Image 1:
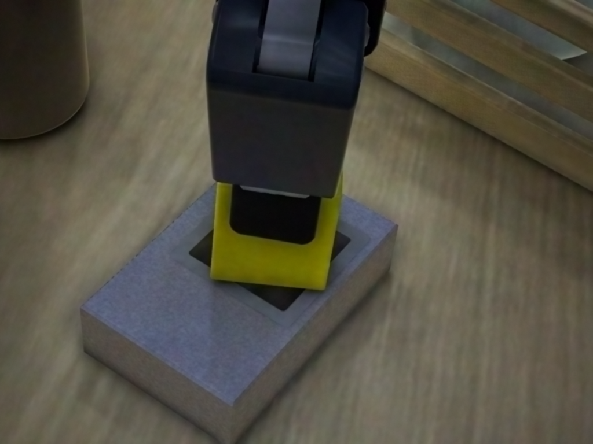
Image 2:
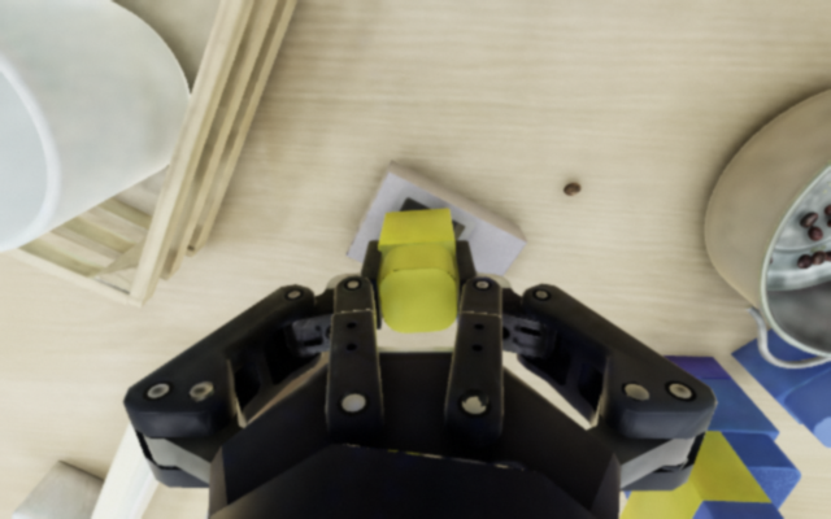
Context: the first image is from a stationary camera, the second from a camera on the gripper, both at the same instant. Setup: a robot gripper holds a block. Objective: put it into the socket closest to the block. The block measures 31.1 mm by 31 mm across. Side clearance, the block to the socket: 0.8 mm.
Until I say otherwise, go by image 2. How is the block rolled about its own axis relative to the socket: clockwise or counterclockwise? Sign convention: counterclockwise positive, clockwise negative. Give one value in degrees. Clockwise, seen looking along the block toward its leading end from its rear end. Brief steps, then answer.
Across its leading end, its midline runs from [388, 242] to [451, 237]
Matched to the socket, that would run from [391, 226] to [447, 253]
So it's rolled about 32° counterclockwise
Answer: 32
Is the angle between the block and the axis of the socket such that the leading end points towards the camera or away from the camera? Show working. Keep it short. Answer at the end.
If it were straight, the block would be seen about 25° from end-on
It's seen about 24° from end-on
Its rear end leans 25 - 24 = 1° towards the camera, so its leading end points away from the camera
Answer: Away
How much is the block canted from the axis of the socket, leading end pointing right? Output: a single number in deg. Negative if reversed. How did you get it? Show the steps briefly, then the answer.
Leading end at [419, 239]
50 mm back along its center line: [419, 291]
If it were straight, that would be at [419, 294]
The difference has a component of 0.0 px left
At about 2.57 px/mm, that's 0.0 / 2.57 = 0.0 mm
Its rear end leans asin(0.0 / 50) = 0° that way
Answer: 0
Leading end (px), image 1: [271, 240]
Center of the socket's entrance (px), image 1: [270, 246]
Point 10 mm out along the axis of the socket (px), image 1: [272, 222]
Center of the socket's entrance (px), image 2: [421, 238]
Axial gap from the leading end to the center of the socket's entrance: 1.5 mm
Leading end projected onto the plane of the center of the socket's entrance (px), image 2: [419, 238]
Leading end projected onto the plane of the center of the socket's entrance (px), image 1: [271, 244]
